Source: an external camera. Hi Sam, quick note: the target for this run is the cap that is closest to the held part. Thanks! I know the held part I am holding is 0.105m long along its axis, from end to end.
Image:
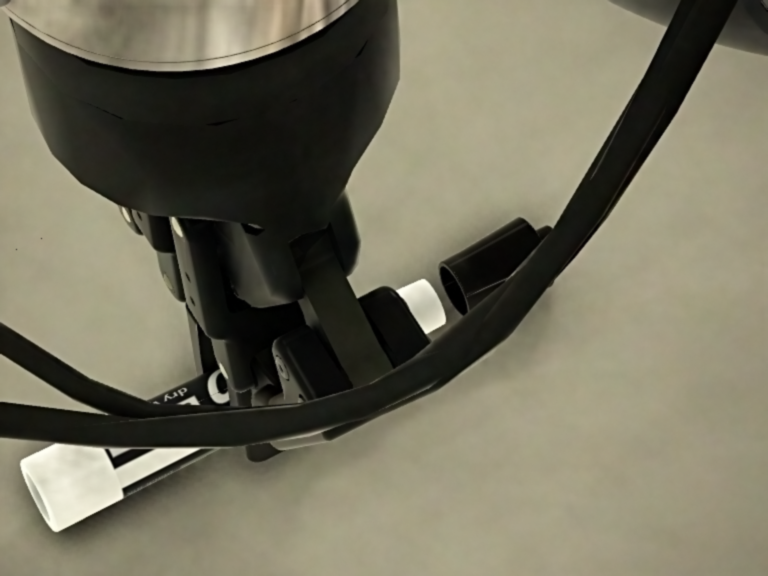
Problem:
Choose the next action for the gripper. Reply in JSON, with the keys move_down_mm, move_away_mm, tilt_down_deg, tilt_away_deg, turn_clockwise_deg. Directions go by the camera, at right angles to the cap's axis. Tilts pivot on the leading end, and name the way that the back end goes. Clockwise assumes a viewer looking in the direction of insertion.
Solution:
{"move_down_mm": -0.1, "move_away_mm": 1.8, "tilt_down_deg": 0, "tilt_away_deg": 0, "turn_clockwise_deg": 0}
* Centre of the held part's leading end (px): (433, 301)
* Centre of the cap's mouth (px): (453, 291)
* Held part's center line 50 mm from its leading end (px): (249, 392)
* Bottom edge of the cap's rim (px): (466, 316)
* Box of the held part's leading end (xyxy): [420, 278, 445, 324]
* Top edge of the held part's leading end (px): (421, 278)
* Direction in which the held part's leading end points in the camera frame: [0.87, -0.43, 0.25]
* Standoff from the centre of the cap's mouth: 6.3 mm
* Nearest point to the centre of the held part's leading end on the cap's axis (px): (431, 302)
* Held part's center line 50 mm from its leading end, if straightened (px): (248, 392)
